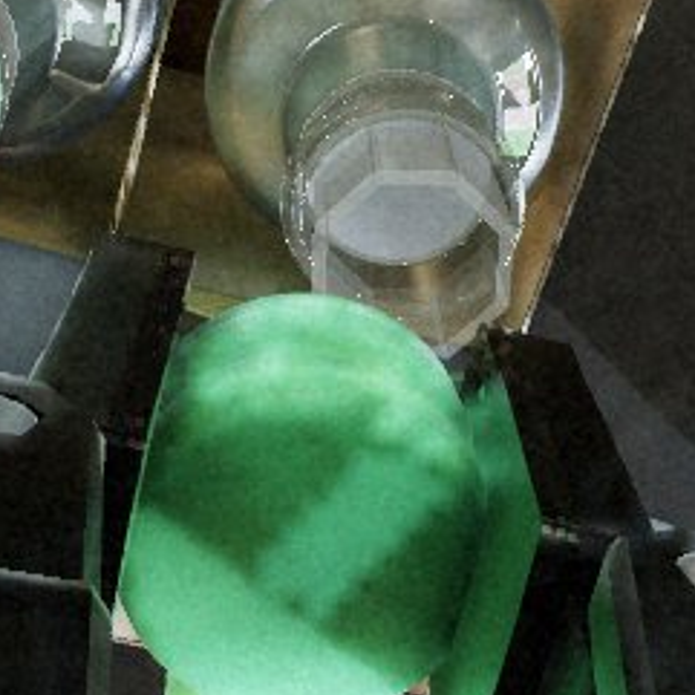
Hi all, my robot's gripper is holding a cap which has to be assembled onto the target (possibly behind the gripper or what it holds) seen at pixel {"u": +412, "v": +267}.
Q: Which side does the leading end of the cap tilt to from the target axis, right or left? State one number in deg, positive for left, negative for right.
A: +0.9
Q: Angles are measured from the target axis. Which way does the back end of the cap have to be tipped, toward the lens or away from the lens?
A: Away from the lens
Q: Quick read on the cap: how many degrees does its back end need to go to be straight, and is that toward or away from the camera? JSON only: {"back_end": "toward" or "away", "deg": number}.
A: {"back_end": "away", "deg": 4.0}
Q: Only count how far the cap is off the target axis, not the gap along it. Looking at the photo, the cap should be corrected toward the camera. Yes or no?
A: Yes
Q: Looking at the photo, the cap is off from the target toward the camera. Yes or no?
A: No
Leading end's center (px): (301, 449)
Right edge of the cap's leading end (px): (467, 437)
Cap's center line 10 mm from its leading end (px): (301, 505)
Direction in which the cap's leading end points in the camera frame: [-0.02, -0.33, 0.94]
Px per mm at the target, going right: 10.5
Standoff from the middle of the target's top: 34 mm
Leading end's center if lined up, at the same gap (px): (436, 426)
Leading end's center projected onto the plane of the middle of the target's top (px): (304, 285)
